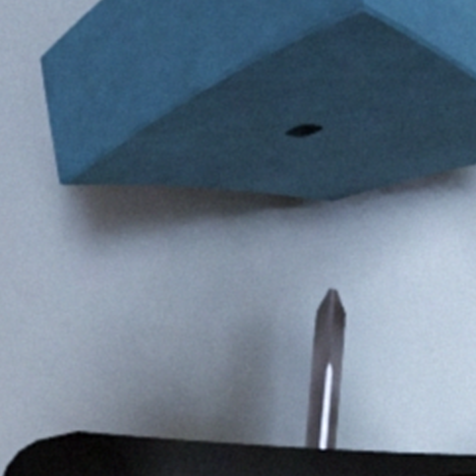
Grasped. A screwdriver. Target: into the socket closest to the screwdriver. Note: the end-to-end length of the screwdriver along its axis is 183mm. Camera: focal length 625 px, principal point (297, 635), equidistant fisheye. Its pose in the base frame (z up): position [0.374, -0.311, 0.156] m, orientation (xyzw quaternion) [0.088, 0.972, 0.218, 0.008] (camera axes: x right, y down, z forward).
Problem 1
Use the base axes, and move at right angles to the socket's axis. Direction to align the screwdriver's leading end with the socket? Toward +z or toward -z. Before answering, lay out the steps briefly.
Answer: Move to the right ≈ 0.3 mm, along [-1.00, 0.00, 0.10]
Move away from the viewer ≈ -2.8 mm, along [-0.10, 0.00, -1.00]
z: 0.3 × 0.1 + -2.8 × -1.0 = 2.8 mm
Answer: +z
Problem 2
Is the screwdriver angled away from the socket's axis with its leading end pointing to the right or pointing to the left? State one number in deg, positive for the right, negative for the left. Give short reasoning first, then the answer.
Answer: Leading end at (333, 288)
20 mm back along its center line: (323, 408)
If it were straight, that would be at (353, 406)
The difference has a component of 29.2 px to the left
At about 6.17 px/mm, that's 29.2 / 6.17 = 4.7 mm
Its rear end leans asin(4.7 / 20) = 14° that way, so its leading end points to the right
Answer: 14
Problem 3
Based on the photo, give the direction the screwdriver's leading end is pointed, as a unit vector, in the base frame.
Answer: [-0.25, -0.96, -0.11]
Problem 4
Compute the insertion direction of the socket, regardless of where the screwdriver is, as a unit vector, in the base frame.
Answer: [0.00, -1.00, 0.00]
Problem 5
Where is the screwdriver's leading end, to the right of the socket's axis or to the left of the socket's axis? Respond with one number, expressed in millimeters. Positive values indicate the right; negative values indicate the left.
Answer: -0.3
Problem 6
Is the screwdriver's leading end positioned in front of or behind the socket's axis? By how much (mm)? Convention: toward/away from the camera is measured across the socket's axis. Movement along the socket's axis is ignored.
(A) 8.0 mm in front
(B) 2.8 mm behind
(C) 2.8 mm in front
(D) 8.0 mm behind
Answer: B
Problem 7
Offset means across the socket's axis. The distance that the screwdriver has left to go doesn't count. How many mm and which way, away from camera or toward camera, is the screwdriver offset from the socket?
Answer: 2.8 mm away from the camera.
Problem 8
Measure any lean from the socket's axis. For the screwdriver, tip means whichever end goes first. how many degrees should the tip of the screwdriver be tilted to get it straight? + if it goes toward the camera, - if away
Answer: +8°
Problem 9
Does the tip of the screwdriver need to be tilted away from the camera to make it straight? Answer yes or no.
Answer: no
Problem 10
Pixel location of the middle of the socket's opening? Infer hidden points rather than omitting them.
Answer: (303, 130)
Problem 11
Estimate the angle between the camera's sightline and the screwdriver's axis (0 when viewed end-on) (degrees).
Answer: 77 degrees
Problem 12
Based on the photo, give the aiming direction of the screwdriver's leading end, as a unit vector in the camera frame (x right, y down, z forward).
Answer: [0.07, -0.94, -0.32]
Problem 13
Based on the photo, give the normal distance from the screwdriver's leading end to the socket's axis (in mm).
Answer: 2.8 mm
